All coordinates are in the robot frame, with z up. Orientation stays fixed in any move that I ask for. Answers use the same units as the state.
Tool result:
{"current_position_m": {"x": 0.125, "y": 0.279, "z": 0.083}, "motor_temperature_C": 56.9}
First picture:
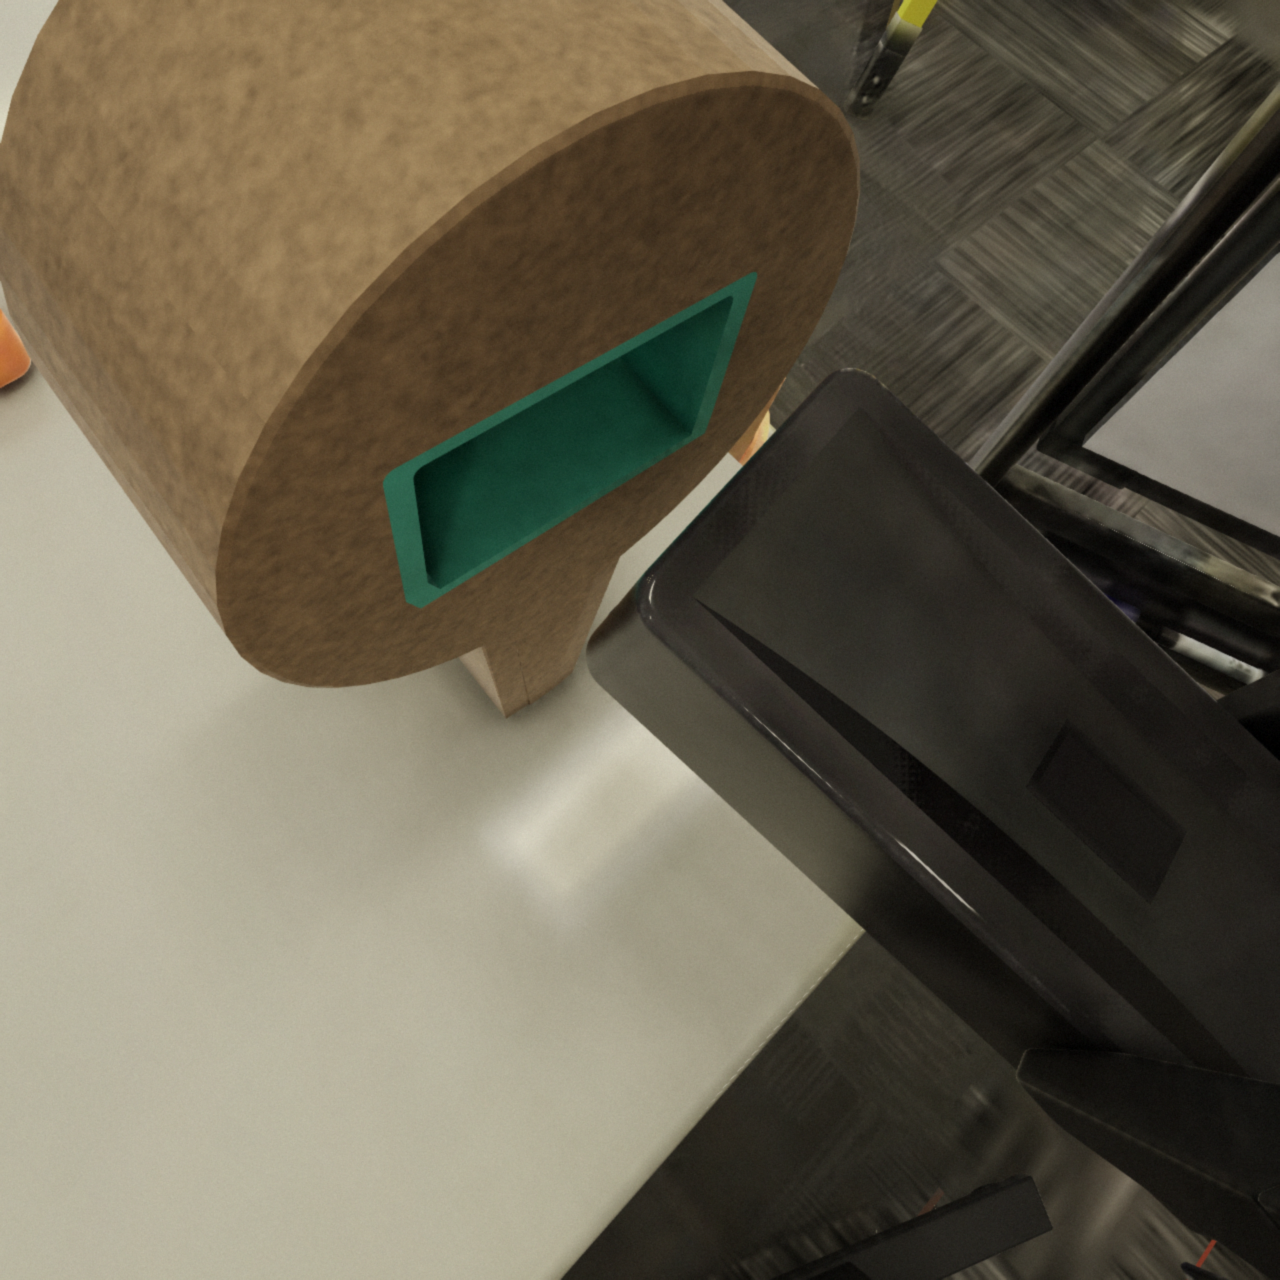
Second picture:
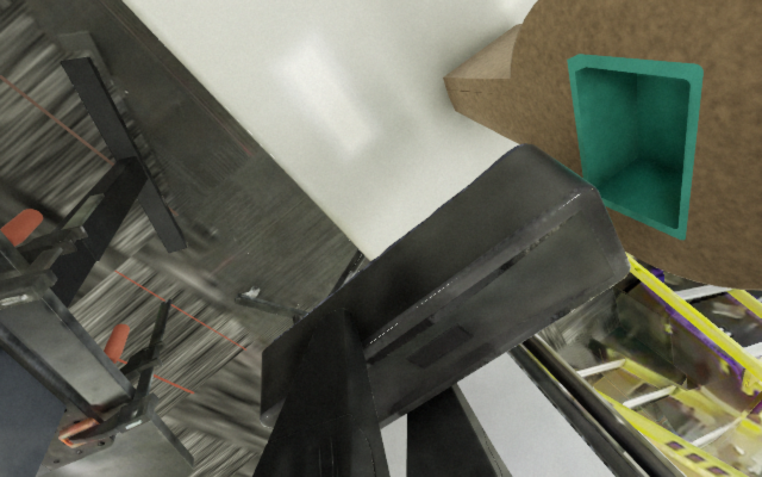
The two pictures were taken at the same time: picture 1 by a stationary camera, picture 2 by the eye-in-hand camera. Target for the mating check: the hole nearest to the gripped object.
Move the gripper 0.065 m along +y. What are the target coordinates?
{"x": 0.125, "y": 0.344, "z": 0.083}
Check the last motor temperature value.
56.9 C
